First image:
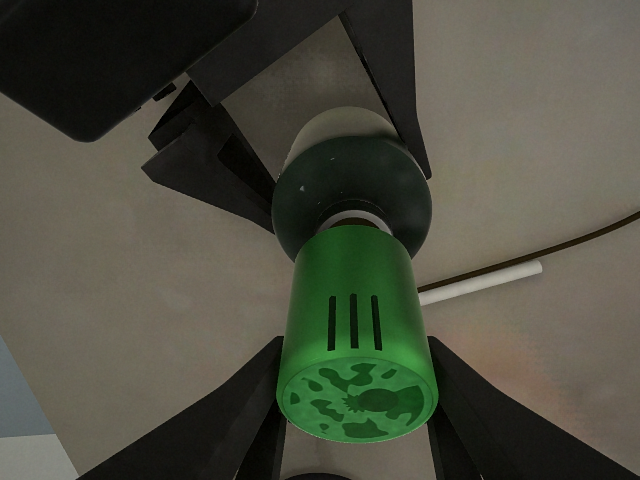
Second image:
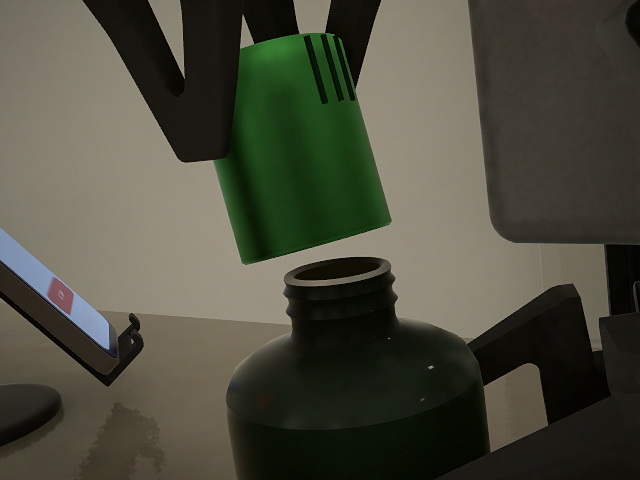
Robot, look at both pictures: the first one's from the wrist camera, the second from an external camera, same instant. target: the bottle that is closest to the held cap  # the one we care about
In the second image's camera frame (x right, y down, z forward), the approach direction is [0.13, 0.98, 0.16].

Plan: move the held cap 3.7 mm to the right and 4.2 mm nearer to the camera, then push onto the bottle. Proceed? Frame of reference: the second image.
No. Tilt the held cap's rear end 8° to the right and 8° nearer to the camera, pivoting on its leading end. Then make that move, and slide it straight on.
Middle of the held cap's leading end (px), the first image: (352, 272)
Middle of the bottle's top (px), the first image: (353, 248)
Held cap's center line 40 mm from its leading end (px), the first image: (355, 384)
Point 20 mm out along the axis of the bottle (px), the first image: (356, 280)
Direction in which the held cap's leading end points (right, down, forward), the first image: [0.04, -0.60, 0.80]
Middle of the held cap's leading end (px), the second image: (317, 244)
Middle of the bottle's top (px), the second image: (336, 268)
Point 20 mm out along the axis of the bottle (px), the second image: (325, 182)
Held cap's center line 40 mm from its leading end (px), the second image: (271, 80)
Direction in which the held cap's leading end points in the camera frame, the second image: [0.27, 0.96, 0.02]
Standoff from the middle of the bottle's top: 5.4 mm
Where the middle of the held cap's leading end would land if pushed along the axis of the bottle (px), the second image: (320, 266)
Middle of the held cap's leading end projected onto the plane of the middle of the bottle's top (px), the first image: (351, 263)

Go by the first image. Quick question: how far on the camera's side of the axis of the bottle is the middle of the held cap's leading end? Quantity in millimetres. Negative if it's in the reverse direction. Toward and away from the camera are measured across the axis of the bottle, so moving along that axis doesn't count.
-5.5

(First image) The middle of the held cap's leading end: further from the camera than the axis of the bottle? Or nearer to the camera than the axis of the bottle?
Further
